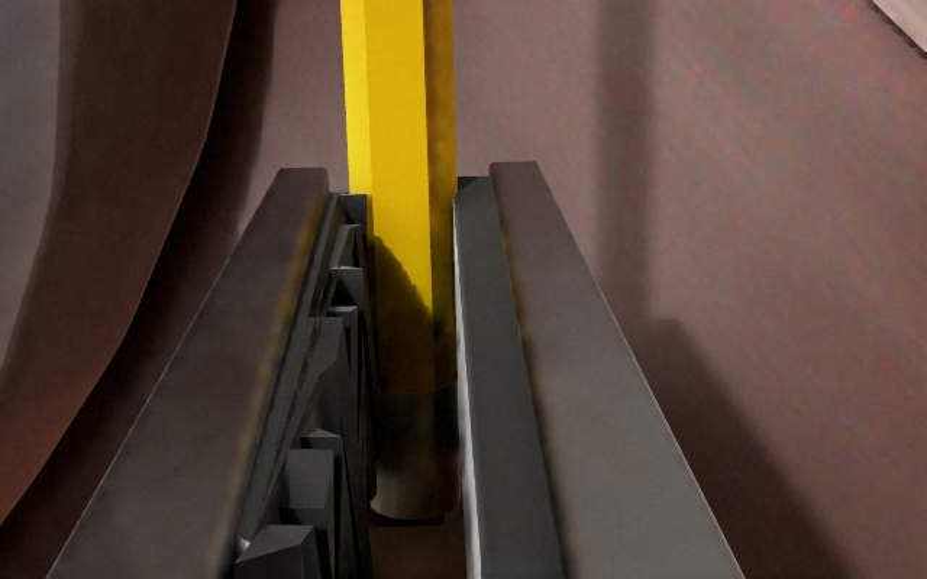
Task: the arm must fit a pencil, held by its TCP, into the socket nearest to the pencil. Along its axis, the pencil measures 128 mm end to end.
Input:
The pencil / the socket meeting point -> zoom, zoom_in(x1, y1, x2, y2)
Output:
zoom_in(180, 29, 730, 579)
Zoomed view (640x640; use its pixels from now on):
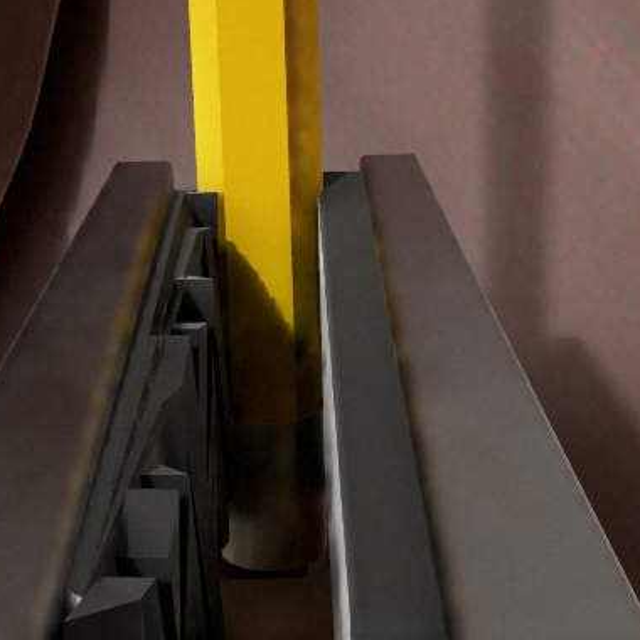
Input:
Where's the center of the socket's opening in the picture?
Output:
(268, 549)
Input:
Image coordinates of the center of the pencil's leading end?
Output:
(274, 548)
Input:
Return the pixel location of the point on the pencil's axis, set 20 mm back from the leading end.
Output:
(263, 259)
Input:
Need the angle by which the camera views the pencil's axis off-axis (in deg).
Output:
66.6
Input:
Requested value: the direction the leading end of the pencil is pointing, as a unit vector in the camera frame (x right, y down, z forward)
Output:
[0.03, 0.98, 0.21]
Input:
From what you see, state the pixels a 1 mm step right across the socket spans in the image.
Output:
13.9
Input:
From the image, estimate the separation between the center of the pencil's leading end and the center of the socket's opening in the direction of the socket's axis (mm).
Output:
2.0
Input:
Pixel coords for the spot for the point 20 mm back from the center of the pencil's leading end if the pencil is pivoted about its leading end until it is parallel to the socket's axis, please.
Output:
(265, 259)
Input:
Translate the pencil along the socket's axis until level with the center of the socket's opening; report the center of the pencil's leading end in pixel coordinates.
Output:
(274, 575)
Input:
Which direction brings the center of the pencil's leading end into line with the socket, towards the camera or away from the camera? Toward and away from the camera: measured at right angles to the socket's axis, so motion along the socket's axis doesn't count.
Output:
Away
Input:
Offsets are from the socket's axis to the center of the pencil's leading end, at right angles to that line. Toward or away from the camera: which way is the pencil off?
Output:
Toward the camera
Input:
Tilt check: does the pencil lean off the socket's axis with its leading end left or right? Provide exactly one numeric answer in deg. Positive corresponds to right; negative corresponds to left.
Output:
0.4
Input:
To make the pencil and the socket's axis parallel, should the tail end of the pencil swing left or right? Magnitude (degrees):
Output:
0.4 degrees right
